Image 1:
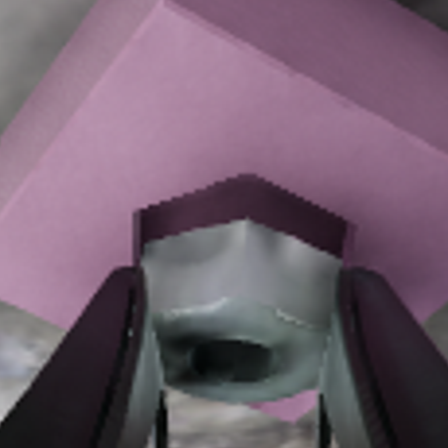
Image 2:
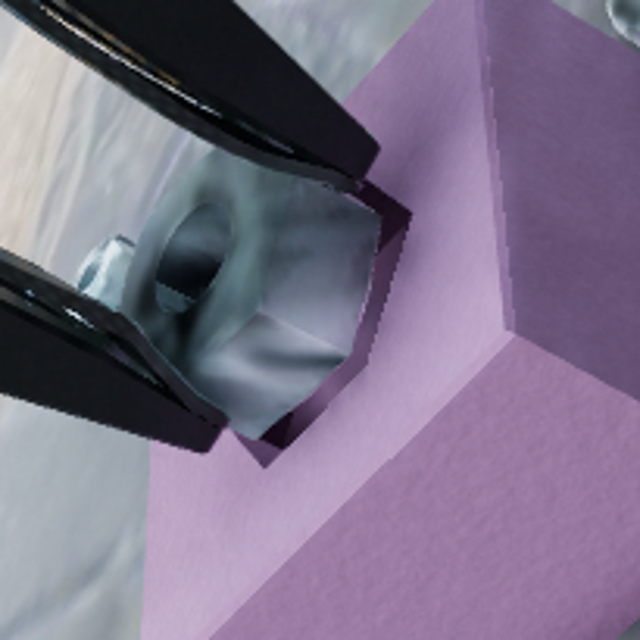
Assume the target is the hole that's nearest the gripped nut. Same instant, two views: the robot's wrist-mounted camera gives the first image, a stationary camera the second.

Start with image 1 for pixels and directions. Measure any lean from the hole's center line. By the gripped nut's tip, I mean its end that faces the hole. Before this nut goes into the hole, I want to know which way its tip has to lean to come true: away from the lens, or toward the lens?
Away from the lens
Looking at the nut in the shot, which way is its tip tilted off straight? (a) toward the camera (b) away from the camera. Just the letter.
a
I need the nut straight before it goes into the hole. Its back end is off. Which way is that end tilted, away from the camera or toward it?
Away from the camera.
